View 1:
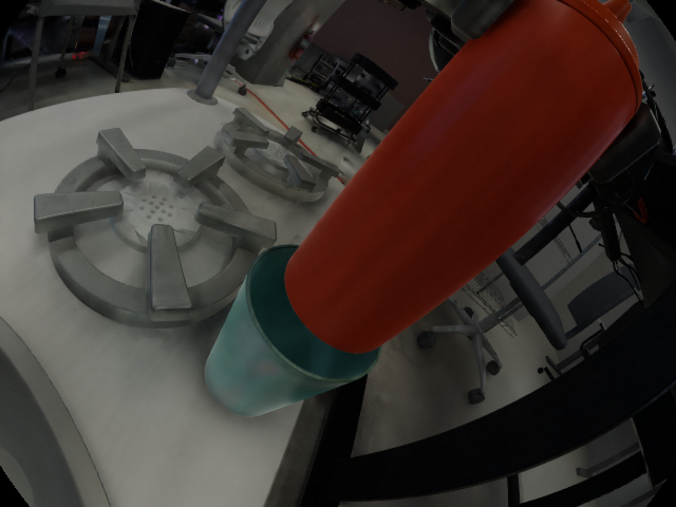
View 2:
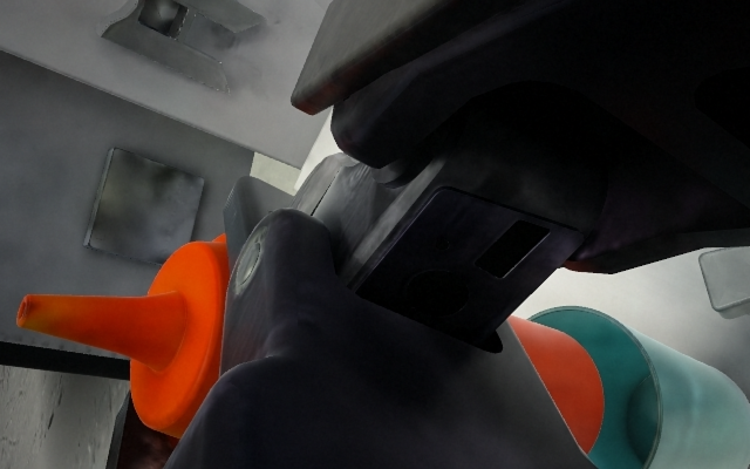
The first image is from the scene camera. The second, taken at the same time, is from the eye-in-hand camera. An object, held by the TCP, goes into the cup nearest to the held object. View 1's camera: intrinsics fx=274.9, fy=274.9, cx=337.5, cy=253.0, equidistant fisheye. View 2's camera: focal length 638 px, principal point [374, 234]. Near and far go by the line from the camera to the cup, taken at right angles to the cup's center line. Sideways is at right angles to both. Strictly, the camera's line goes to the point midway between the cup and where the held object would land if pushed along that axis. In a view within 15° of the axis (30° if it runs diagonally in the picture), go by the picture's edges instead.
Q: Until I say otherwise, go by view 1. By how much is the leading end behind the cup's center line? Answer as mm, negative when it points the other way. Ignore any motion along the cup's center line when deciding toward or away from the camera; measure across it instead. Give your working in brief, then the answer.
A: View 1: leading end at [339, 297], cup at [322, 305]
View 2: leading end at [537, 400], cup at [562, 403]
Let g be the gap along the axis, d the offset away from view 1's camera, and s the offset downward in view 1
s ≈ 1.6 mm
In view 1 it looks 4.7 mm out along the axis: 0.75 g + 0.66 d - 0.01 s = 4.7
In view 2 it looks 5.5 mm out along the axis: 0.53 g - 0.59 d + 0.61 s = 5.5
Solving: g = 7.3 mm, d = -1.1 mm
=> -1.1
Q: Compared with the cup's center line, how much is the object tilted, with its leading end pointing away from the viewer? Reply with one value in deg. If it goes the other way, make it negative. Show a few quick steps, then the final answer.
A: If it were straight, the object would be seen about 53° from end-on
It's seen about 52° from end-on
Its tail end leans 53 - 52 = 1° toward the viewer, so its leading end points away from the viewer
=> 1
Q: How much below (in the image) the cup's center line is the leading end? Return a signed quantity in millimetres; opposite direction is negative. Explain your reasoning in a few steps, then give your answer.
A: Leading end at [339, 297], cup at [322, 305]
Gap along the axis ≈ 7.3 mm
Pushed straight in, it lands at [324, 311]
Its miss has a component of 5.7 px toward the bottom of the picture
Scale that way ≈ 3.44 px/mm
Offset = 5.7 / 3.44 = 1.7 mm
=> 1.7
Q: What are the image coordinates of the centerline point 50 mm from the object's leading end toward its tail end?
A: [480, 157]
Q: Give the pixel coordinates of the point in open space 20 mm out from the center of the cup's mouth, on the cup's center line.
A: [366, 263]
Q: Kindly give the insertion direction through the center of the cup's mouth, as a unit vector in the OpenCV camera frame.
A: [-0.58, 0.63, 0.52]
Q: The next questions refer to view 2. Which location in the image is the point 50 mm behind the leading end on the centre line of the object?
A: [379, 370]
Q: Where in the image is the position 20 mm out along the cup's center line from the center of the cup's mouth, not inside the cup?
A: [511, 394]
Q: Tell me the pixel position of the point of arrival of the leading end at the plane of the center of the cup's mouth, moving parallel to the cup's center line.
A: [555, 403]
